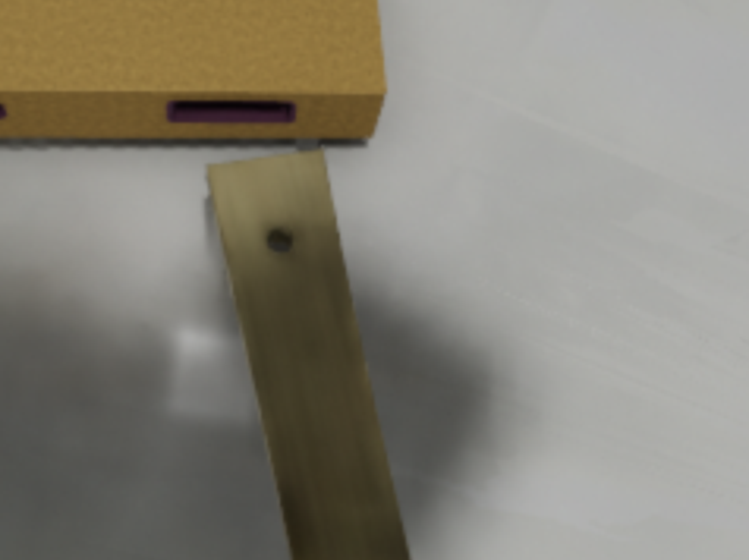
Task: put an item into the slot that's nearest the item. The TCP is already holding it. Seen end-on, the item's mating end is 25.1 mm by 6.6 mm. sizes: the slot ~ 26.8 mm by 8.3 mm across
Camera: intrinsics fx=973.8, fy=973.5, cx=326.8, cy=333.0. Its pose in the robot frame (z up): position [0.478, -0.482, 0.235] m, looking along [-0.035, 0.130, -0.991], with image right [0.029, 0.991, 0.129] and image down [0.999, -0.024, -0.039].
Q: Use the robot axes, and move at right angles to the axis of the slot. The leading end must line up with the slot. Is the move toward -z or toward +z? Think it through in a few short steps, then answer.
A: Move to the right ≈ -6.6 mm, along [-0.02, 1.00, 0.06]
Move away from the viewer ≈ 10.2 mm, along [0.31, 0.06, -0.95]
z: -6.6 × 0.06 + 10.2 × -0.95 = -10.1 mm
Answer: -z
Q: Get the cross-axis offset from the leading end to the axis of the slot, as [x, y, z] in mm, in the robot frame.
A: [3.2, -5.9, -10.1]
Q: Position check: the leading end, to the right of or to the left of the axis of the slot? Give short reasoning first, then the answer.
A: Leading end at [264, 161], slot at [231, 112]
Gap along the axis ≈ 18.7 mm
Pushed straight in, it lands at [260, 85]
Its miss has a component of 30.0 px to the right
Scale that way ≈ 4.55 px/mm
Offset = 30.0 / 4.55 = 6.6 mm
Answer: right
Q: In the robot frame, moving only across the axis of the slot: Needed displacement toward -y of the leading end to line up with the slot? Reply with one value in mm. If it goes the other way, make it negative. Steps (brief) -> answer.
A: Move to the right ≈ -6.6 mm, along [-0.02, 1.00, 0.06]
Move away from the viewer ≈ 10.2 mm, along [0.31, 0.06, -0.95]
y: -6.6 × 1.0 + 10.2 × 0.06 = -6.0 mm
Answer: 6.0
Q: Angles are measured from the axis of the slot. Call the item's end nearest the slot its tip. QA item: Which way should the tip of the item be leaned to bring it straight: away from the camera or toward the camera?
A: The tip should be leaned 4° toward the camera.
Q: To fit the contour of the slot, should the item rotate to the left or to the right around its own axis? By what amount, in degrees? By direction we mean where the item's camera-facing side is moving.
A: 1° left
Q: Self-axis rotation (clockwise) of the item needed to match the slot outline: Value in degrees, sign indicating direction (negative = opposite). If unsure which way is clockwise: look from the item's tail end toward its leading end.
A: -1
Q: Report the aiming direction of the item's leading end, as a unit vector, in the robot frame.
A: [-0.92, -0.14, -0.37]
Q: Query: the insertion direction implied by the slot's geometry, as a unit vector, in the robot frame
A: [-0.95, 0.00, -0.31]
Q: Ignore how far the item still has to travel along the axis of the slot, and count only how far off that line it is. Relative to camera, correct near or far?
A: Far
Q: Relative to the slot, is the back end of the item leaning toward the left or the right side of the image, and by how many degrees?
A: Toward the right side, 8 degrees
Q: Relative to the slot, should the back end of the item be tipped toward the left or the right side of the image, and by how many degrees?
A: Toward the left side, 8 degrees
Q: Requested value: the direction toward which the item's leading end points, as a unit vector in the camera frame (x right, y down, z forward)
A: [-0.21, -0.90, 0.39]
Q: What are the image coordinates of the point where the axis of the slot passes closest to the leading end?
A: [234, 186]
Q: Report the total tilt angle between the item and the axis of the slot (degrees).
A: 9
